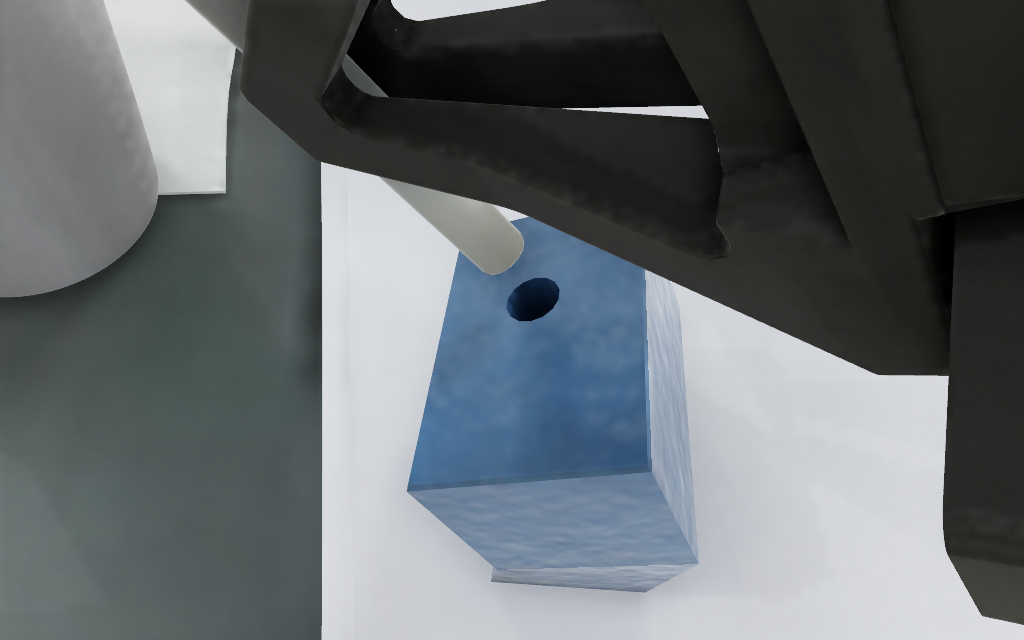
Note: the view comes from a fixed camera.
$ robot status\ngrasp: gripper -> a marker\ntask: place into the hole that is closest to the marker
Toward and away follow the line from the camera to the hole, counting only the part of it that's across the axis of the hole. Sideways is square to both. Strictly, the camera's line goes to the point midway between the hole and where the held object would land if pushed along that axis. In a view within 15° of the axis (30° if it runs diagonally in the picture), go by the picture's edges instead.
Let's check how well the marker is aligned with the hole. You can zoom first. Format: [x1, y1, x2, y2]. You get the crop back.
[400, 150, 630, 380]
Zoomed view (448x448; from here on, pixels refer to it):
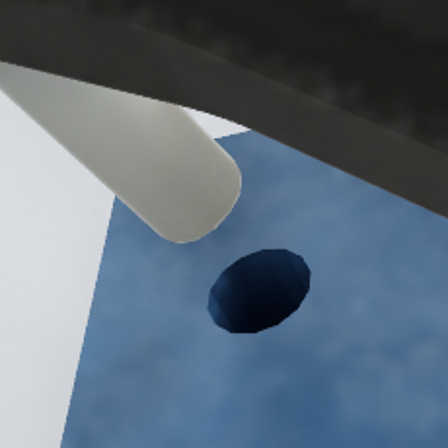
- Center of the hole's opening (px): [258, 290]
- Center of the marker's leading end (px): [203, 204]
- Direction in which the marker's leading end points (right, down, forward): [0.59, 0.52, 0.62]
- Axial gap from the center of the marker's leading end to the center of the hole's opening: 0.98 cm
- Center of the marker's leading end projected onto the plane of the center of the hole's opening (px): [244, 276]
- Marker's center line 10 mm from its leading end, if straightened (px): [156, 121]
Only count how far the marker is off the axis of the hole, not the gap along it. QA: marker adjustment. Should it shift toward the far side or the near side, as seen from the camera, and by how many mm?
Near side, 2.6 mm
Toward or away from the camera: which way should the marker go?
Toward the camera
